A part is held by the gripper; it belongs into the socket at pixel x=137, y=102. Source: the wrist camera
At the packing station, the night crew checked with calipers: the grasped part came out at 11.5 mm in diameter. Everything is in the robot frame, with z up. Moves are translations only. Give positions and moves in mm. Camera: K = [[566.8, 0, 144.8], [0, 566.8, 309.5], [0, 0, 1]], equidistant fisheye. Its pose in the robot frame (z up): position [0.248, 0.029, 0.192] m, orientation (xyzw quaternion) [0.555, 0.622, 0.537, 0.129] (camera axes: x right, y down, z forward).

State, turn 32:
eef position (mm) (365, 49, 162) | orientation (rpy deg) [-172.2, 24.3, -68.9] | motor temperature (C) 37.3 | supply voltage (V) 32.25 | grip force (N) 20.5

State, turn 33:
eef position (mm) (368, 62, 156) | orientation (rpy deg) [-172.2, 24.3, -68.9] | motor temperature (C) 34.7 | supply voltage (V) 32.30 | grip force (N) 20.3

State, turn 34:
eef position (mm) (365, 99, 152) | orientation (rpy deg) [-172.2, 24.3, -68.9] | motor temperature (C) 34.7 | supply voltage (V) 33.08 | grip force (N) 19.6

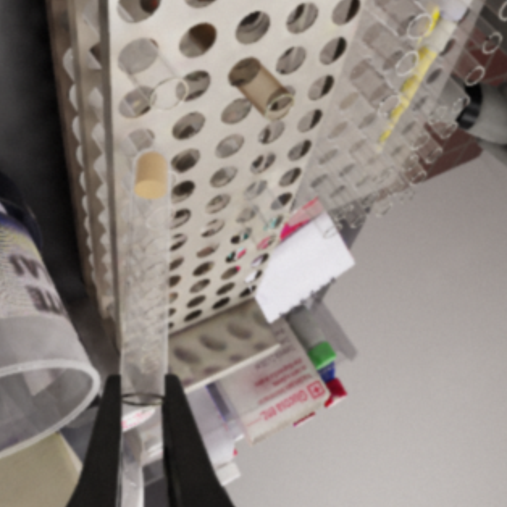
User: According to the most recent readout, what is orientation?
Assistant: [-172.2, 24.3, -68.9]
